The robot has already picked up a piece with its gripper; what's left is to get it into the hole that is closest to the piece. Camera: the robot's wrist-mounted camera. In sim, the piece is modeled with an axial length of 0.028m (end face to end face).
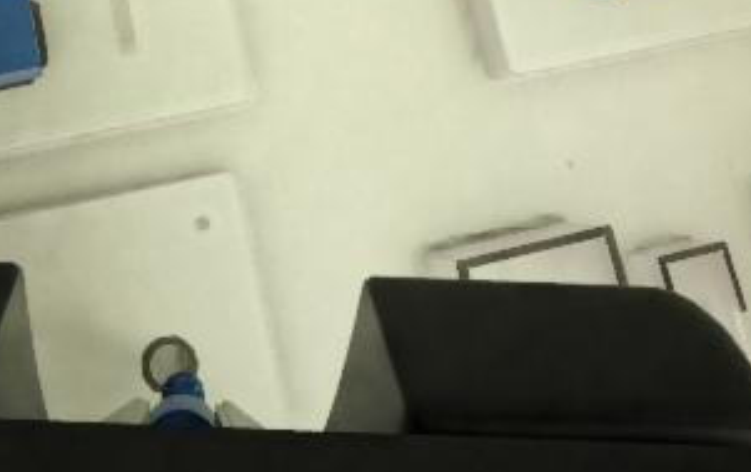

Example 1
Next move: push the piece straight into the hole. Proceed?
No. Tilt the piece's back end 7° to the right and 6° toward the top of the picture, pivoting on its leading end. Then slide it straight in.
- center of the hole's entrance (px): (169, 365)
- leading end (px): (183, 392)
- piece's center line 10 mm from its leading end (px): (182, 411)
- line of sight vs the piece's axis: 18°
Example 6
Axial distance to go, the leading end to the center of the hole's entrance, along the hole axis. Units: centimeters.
Can't tell exactly from nearly end-on: about 1.20 to 3.50 cm. A look from the side would help.
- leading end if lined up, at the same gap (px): (182, 393)
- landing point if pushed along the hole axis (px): (169, 364)
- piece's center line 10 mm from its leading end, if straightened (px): (188, 404)
